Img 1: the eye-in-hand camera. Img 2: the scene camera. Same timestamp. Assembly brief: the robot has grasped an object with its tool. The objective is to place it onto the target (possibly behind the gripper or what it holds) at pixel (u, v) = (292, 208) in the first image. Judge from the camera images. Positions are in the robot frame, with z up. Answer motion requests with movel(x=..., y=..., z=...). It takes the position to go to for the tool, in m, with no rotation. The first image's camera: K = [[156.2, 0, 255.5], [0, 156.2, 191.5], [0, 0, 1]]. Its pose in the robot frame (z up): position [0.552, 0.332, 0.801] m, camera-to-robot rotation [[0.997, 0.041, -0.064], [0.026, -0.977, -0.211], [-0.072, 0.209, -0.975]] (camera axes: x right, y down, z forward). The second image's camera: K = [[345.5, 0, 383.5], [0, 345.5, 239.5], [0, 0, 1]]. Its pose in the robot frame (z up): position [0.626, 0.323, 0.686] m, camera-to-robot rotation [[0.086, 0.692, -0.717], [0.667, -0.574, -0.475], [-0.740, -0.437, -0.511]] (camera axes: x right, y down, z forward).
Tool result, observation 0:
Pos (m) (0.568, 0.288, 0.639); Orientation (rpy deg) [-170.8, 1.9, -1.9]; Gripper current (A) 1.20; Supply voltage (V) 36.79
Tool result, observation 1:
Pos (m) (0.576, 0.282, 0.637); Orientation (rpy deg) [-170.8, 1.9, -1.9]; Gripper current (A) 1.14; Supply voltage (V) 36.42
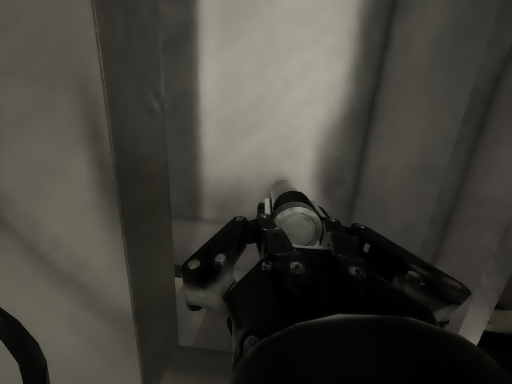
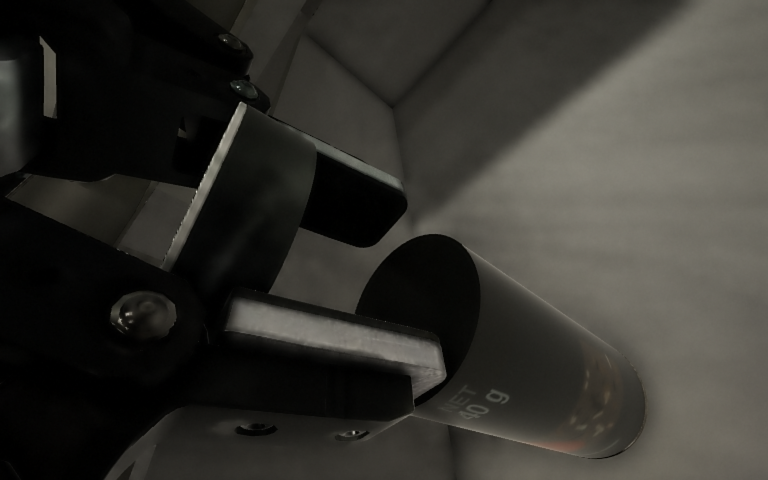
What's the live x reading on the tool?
0.576
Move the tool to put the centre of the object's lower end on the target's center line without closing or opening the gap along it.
movel(x=0.580, y=0.284, z=0.637)
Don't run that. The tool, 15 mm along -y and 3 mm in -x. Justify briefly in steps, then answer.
Now at (0.576, 0.282, 0.637)
Move by (-0.003, -0.015, 0.000)
x: 0.576 - 0.003 = 0.573
y: 0.282 - 0.015 = 0.267
z: 0.637 + 0.000 = 0.637
Answer: movel(x=0.573, y=0.267, z=0.637)
